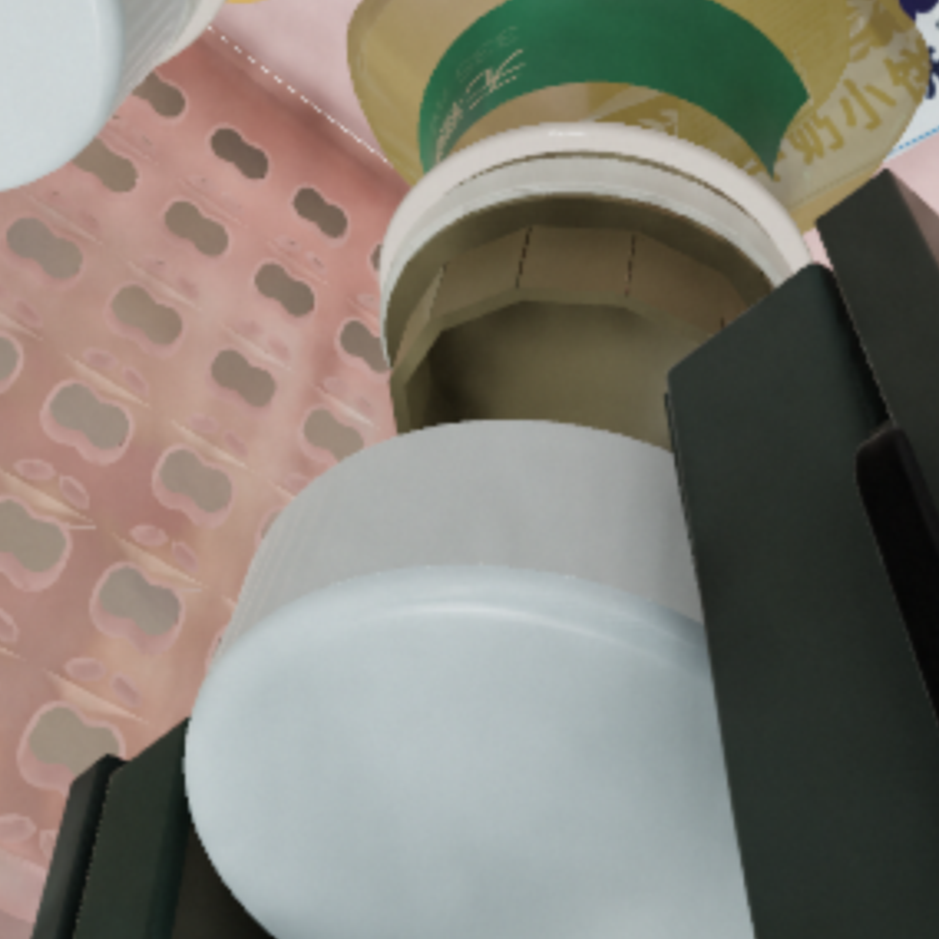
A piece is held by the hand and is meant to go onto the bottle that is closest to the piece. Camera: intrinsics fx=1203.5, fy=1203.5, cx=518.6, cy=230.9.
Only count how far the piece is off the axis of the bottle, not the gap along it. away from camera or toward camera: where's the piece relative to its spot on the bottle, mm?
toward camera, 9.5 mm
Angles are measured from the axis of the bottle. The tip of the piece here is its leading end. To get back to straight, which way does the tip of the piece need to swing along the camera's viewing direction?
Toward the camera
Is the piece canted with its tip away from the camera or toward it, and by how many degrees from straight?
Tip away from the camera, 12°
